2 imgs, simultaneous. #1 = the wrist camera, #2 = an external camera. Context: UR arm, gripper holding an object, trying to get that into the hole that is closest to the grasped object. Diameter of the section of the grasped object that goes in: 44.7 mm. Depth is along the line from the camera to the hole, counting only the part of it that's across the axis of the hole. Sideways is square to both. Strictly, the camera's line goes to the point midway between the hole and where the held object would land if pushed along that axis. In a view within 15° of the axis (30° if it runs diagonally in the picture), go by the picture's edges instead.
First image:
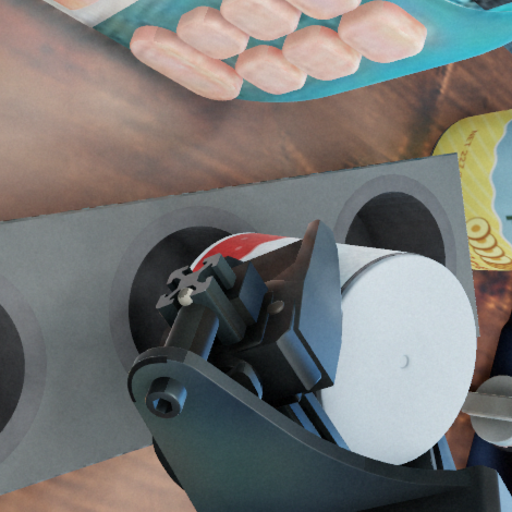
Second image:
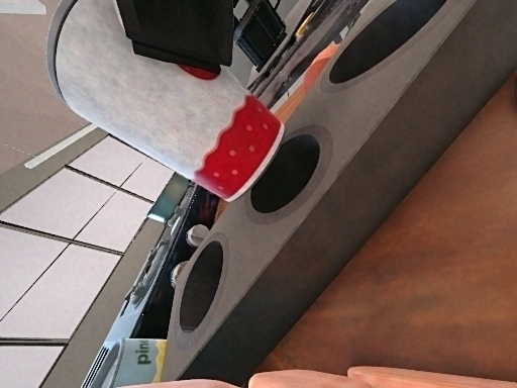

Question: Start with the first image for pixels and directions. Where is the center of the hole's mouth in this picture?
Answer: (202, 307)
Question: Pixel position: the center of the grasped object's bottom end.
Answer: (242, 313)
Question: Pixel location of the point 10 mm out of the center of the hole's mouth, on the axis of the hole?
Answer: (221, 309)
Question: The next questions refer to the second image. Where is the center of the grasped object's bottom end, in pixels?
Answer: (253, 163)
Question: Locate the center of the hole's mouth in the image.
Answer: (278, 172)
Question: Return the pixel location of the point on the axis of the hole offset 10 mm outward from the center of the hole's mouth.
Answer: (264, 161)
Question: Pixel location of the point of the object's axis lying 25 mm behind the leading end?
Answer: (207, 129)
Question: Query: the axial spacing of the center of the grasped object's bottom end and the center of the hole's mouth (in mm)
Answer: 13.5
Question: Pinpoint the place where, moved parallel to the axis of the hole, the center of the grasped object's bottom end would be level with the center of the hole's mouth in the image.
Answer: (272, 177)
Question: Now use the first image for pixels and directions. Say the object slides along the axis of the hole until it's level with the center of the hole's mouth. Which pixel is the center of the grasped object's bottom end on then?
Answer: (216, 311)
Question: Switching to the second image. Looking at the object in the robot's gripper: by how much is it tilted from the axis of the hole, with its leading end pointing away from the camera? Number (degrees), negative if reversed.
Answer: -6
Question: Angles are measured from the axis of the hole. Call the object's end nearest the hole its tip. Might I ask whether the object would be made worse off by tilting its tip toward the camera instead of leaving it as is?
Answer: Yes
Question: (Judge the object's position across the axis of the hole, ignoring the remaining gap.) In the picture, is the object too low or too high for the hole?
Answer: It's too low in the picture.
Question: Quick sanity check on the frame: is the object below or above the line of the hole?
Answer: Below
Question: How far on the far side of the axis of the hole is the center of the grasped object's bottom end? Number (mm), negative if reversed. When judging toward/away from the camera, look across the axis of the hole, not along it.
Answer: 1.6
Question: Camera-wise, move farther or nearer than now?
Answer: Nearer
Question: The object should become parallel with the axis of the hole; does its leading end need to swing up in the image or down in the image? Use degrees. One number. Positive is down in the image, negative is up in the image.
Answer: 0
